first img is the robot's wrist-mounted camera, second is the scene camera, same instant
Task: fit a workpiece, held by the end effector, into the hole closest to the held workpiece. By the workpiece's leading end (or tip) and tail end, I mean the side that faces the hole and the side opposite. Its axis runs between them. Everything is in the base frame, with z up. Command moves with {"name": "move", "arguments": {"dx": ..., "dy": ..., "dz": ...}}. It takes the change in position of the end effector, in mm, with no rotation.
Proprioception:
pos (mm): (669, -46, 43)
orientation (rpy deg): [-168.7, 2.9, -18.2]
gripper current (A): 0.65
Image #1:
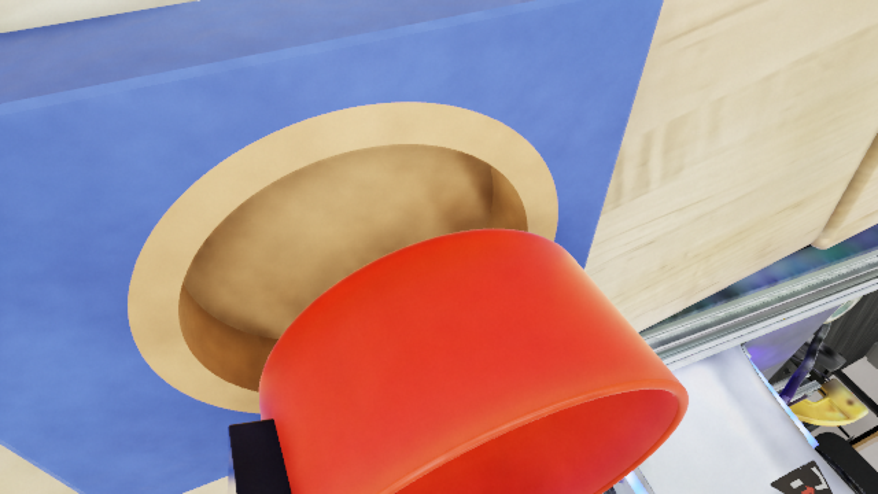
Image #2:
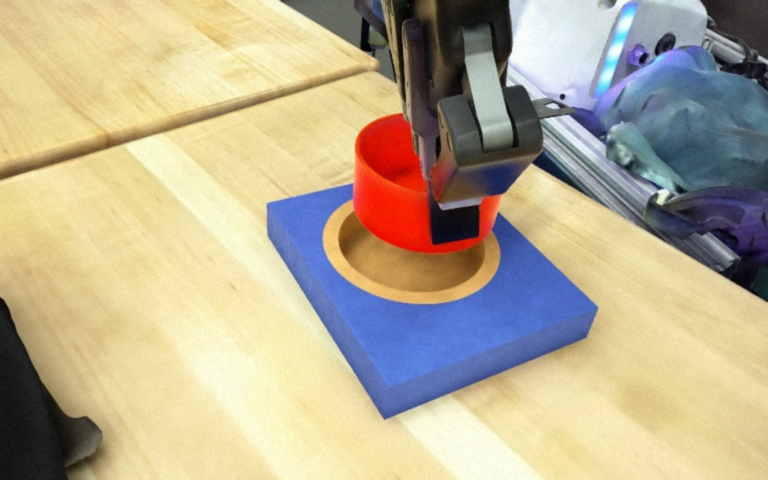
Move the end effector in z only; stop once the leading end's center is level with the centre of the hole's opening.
{"name": "move", "arguments": {"dx": 0, "dy": 0, "dz": -10}}
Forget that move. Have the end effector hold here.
{"name": "move", "arguments": {"dx": 0, "dy": 0, "dz": 0}}
